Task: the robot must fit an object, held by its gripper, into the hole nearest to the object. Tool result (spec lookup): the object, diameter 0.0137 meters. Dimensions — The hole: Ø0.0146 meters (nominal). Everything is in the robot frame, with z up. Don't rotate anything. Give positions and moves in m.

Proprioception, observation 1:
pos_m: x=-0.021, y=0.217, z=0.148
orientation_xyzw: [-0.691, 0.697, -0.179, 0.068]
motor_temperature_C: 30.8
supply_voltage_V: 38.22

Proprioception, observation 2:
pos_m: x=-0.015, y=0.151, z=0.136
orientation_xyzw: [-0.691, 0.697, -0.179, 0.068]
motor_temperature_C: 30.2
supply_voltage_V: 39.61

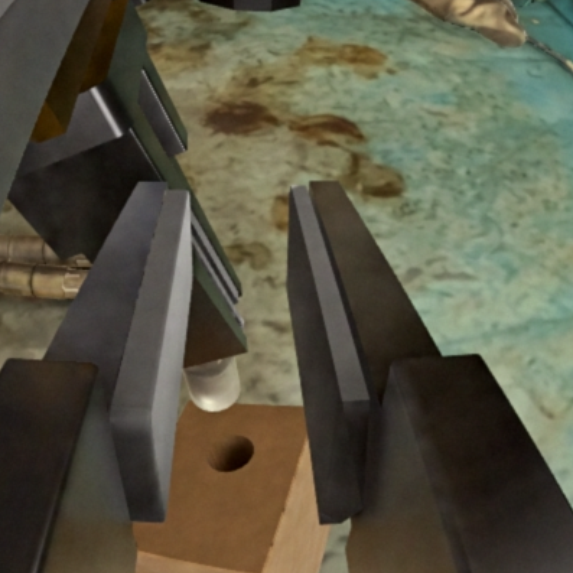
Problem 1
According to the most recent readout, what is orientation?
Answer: [-0.691, 0.697, -0.179, 0.068]

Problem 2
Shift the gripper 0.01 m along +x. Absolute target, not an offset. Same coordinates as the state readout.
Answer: x=-0.005, y=0.151, z=0.136

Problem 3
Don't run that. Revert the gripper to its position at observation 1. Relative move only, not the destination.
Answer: x=-0.006, y=0.066, z=0.012
